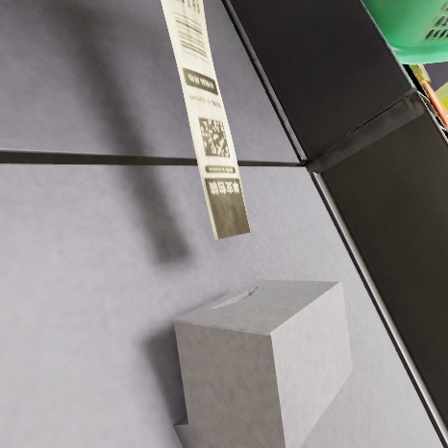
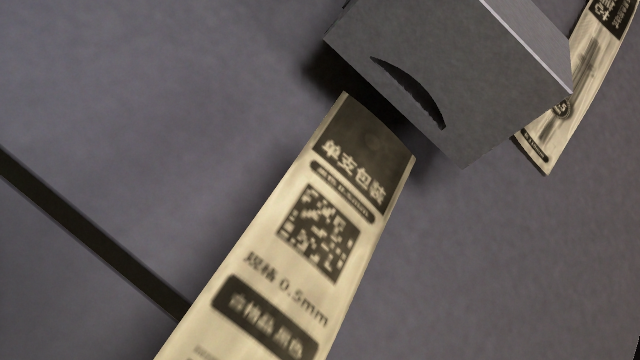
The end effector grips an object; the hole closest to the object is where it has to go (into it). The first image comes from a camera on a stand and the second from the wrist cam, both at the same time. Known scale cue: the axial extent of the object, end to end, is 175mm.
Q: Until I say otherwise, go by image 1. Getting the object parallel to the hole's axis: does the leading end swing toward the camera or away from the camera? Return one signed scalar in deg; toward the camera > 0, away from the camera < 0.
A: -4.5
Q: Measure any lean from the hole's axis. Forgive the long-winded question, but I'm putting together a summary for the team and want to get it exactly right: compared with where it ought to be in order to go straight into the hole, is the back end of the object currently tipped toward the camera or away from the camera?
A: Away
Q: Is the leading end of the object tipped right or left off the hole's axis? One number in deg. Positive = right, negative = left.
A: +4.2
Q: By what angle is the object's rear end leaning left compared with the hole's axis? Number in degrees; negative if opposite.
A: +4.2
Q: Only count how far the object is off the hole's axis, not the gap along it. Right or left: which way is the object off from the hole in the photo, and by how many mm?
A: Right, 1.3 mm
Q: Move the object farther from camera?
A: No
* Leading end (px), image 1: (235, 235)
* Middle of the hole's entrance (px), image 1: (241, 297)
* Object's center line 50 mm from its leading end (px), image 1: (211, 119)
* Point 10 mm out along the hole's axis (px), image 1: (237, 273)
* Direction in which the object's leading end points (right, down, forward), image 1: [0.20, 0.98, -0.04]
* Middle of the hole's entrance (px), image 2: (412, 89)
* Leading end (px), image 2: (381, 124)
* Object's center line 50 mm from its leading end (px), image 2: (306, 257)
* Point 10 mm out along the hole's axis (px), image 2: (406, 104)
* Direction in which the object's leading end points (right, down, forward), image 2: [0.37, -0.60, 0.71]
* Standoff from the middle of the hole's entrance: 24.9 mm
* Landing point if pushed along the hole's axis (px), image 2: (399, 82)
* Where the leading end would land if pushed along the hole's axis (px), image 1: (243, 294)
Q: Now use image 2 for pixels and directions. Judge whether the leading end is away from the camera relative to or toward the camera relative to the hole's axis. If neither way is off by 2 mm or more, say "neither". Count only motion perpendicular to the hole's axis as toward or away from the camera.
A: neither
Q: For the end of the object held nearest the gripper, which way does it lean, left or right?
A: left
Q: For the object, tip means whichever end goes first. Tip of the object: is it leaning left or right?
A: Right.
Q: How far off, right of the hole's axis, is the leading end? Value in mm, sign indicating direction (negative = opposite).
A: -4.2
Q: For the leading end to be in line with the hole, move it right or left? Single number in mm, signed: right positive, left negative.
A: +4.2
